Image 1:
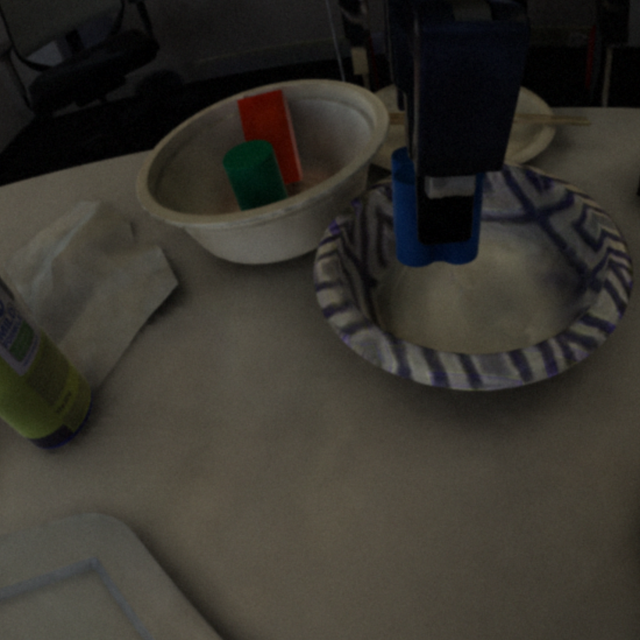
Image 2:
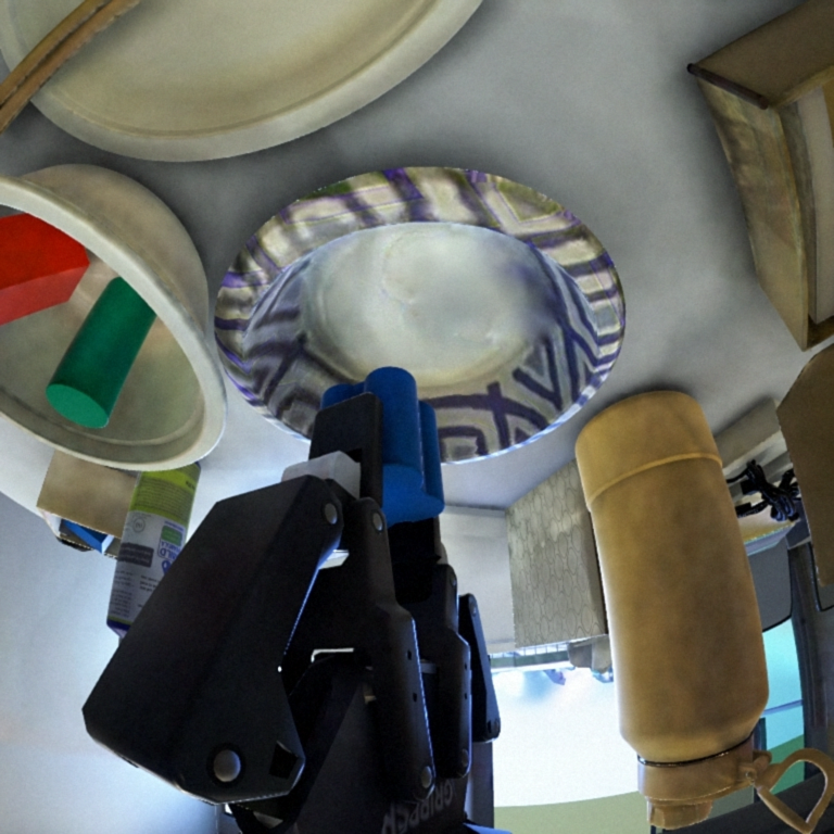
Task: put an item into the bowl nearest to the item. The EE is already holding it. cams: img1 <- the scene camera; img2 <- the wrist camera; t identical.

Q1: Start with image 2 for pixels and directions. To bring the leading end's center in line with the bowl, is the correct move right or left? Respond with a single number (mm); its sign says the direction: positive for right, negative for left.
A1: 15.1
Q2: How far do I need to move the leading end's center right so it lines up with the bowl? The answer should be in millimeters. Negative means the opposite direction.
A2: 15.1
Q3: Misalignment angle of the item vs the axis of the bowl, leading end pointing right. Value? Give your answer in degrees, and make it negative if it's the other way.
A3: -1
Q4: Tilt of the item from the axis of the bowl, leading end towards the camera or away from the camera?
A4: away
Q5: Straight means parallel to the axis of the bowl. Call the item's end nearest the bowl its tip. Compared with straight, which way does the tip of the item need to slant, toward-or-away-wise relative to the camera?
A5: Toward the camera
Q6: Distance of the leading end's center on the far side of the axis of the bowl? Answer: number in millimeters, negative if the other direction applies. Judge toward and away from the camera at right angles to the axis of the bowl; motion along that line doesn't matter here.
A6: 10.5
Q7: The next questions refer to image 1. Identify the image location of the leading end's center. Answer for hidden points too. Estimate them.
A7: [434, 241]
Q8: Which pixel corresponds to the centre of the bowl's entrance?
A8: [473, 241]
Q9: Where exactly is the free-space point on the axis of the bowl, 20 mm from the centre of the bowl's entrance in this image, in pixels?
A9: [473, 207]
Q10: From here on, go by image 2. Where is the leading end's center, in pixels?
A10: [379, 408]
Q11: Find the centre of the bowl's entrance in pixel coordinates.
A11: [421, 380]
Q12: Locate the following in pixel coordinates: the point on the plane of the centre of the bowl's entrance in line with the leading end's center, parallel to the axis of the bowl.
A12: [379, 397]
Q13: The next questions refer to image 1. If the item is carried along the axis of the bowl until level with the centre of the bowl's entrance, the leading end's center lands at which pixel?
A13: [435, 249]
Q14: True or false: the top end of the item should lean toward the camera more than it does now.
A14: True
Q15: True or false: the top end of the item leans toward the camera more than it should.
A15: False
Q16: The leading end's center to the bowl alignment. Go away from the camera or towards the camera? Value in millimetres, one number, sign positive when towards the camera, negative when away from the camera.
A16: -5.0
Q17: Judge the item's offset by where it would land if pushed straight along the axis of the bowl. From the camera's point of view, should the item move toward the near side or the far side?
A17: Toward the far side.
